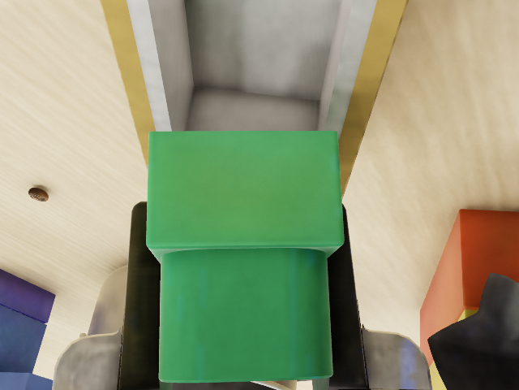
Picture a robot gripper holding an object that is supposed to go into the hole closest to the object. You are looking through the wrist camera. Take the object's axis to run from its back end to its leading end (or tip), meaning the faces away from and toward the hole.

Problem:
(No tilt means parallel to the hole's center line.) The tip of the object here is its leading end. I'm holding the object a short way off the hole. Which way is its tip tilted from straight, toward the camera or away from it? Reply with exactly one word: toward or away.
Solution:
toward
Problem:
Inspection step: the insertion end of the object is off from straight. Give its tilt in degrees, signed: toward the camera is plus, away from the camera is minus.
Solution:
13°
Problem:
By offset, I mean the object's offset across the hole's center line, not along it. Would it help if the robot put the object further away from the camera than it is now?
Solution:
No
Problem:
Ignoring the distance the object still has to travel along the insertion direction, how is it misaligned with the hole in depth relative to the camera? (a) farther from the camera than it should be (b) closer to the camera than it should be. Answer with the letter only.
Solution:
a
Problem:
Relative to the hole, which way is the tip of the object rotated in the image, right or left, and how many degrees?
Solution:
Left, 9 degrees
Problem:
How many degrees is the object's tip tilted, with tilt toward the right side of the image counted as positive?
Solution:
-9°
